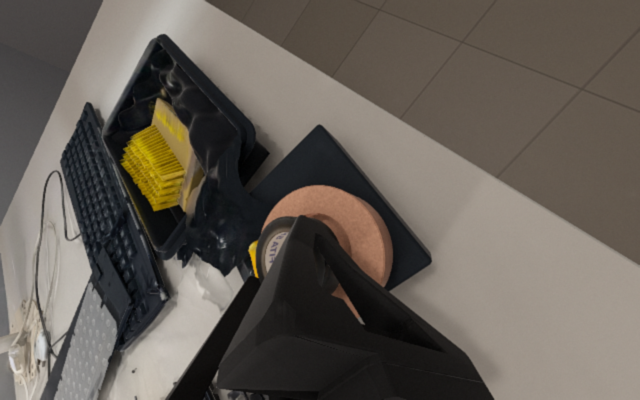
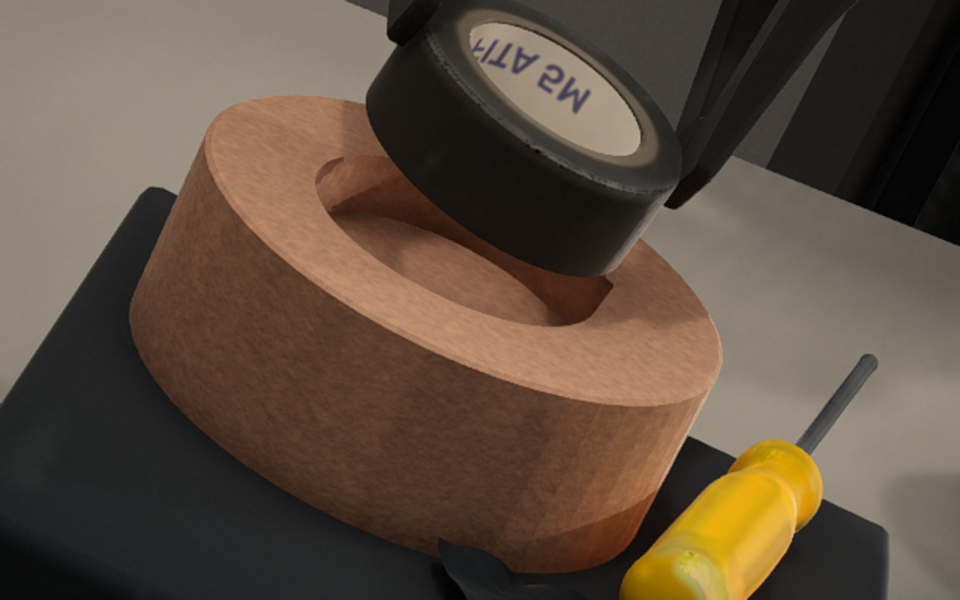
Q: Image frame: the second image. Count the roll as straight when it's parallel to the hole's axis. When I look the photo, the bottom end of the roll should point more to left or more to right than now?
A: right
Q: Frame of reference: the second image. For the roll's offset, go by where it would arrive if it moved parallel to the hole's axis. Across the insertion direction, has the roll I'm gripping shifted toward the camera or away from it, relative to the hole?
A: It has shifted away from the camera.
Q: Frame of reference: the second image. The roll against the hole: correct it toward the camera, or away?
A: toward the camera
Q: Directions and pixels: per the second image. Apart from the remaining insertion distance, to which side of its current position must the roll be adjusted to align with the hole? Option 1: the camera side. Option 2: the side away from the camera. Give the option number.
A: 1
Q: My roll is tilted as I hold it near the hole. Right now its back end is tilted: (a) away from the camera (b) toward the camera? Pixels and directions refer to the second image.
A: b
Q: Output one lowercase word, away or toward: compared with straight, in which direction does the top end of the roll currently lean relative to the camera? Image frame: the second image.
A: toward
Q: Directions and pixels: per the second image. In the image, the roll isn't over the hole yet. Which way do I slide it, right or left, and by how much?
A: Left, 1 mm
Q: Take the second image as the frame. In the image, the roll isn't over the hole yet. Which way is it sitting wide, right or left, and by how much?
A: Right, 1 mm
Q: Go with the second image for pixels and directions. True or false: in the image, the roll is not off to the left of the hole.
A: True
